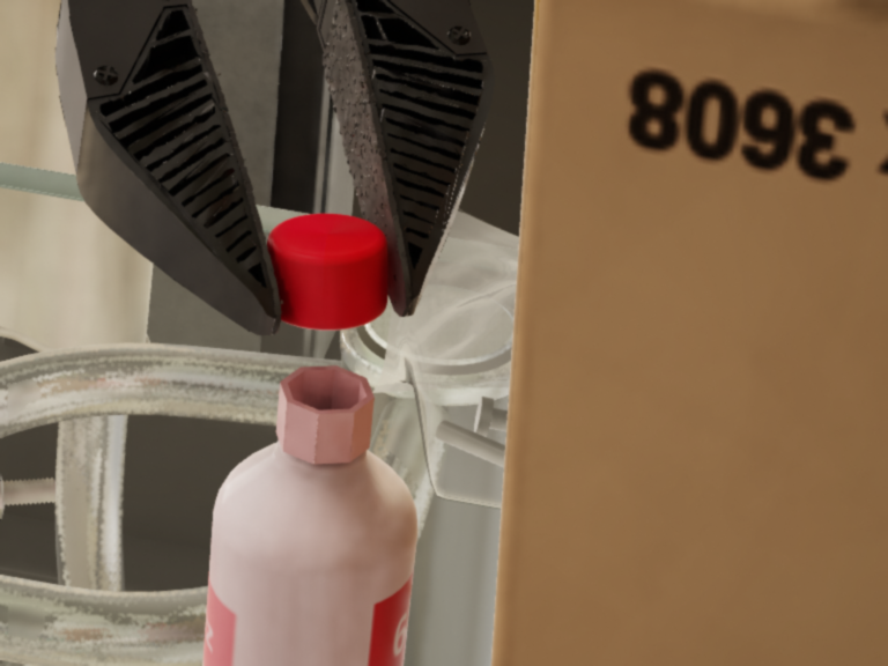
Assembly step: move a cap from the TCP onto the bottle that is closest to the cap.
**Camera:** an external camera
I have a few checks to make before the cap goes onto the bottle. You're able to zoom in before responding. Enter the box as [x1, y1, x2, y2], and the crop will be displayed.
[150, 210, 400, 460]
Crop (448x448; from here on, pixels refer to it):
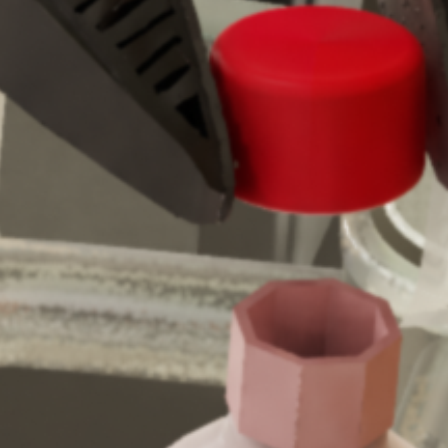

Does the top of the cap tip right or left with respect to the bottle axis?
Left

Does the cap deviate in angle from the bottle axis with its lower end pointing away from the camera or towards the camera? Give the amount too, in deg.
Towards, 5.3 degrees

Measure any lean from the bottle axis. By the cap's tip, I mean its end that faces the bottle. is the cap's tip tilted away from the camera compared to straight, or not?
no

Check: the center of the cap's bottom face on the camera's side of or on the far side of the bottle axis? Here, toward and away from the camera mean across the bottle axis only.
Far side

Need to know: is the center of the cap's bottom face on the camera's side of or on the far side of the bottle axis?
Far side
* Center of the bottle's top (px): (318, 321)
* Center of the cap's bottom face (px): (315, 173)
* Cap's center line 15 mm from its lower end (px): (317, 47)
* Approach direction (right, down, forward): [-0.09, 0.86, 0.51]
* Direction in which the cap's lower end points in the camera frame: [-0.03, 0.90, 0.43]
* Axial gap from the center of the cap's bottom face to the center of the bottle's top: 17 mm
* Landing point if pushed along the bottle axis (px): (304, 306)
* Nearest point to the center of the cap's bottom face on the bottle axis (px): (329, 187)
